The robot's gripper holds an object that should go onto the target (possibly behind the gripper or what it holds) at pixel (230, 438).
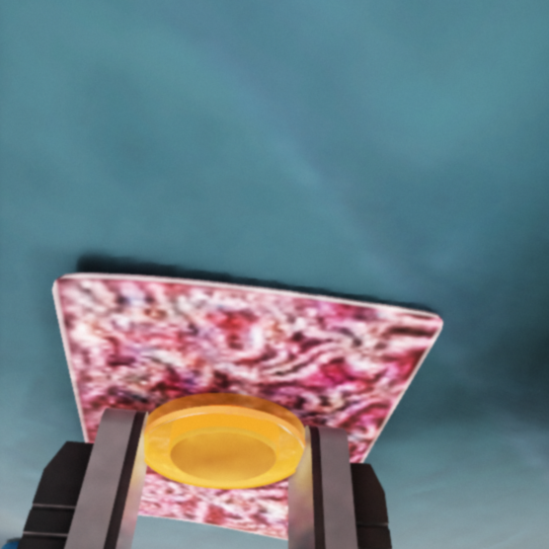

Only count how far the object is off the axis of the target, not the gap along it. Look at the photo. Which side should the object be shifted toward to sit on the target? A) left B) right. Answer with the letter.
B
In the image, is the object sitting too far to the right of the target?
No
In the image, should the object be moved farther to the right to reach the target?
Yes
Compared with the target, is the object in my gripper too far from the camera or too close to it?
It's too close to the camera.
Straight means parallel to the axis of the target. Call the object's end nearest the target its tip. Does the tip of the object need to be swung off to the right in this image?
Yes.
